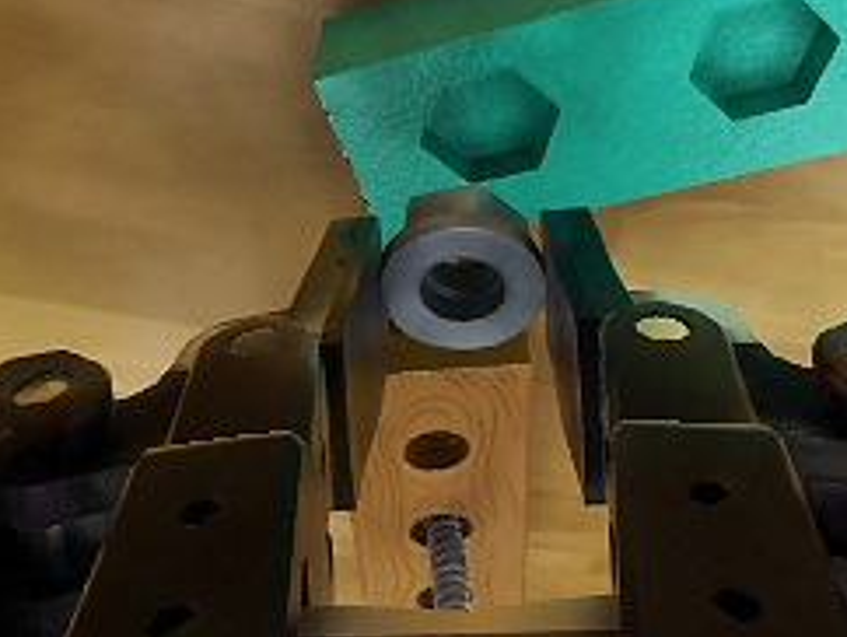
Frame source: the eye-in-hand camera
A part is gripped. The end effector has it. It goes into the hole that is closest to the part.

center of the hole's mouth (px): [488, 127]
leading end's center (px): [460, 233]
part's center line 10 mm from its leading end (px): [462, 281]
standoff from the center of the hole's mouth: 17.6 mm
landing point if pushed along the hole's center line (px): [456, 161]
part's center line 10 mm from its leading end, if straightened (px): [463, 282]
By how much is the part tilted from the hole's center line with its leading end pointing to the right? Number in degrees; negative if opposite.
1
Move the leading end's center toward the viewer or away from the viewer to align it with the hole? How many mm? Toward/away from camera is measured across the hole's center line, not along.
6.6 mm toward
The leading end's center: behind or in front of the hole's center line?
behind
